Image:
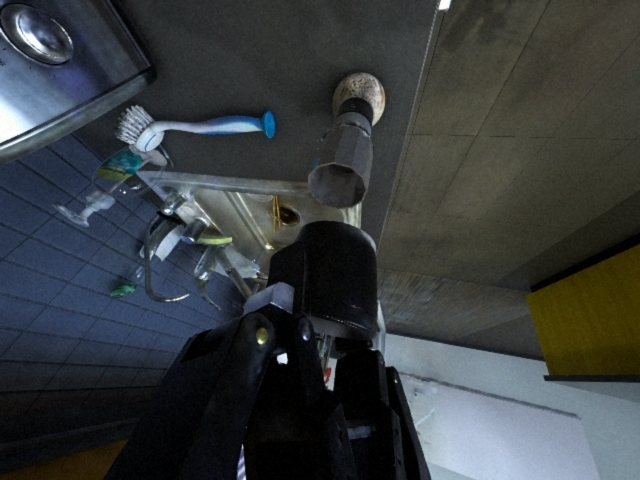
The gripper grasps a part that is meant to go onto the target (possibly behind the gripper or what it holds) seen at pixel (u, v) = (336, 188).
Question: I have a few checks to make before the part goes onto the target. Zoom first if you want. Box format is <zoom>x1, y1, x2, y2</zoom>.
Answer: <zoom>180, 60, 450, 330</zoom>
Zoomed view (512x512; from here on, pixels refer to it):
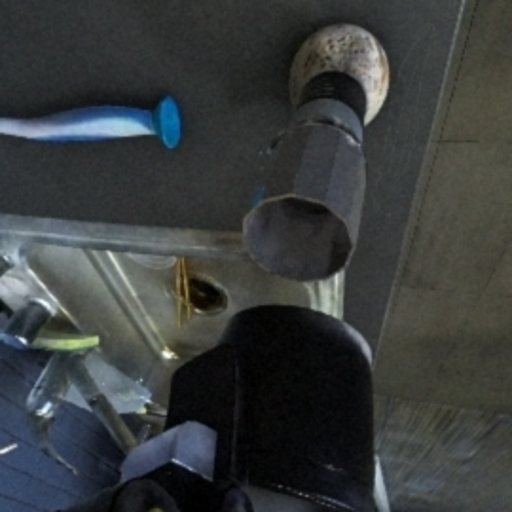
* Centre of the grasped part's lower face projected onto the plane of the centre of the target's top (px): [320, 237]

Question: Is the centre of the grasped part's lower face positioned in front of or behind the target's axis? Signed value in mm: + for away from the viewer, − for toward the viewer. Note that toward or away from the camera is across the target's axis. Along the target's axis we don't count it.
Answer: -7

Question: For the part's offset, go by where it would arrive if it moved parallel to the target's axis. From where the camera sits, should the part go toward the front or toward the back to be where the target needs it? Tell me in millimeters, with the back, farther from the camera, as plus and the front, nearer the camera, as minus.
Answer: +7 mm
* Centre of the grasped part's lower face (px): [295, 347]

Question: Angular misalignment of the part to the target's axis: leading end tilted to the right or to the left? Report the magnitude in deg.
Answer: 0°
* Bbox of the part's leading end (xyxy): [224, 301, 371, 381]
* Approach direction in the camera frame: [0.23, -0.82, 0.52]
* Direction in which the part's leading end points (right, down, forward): [0.22, -0.84, 0.50]
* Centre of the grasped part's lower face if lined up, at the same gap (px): [268, 350]
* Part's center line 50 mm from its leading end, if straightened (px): [261, 498]
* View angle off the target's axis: 44°
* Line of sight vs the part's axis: 60°
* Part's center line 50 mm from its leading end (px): [261, 499]
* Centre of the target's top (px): [297, 243]
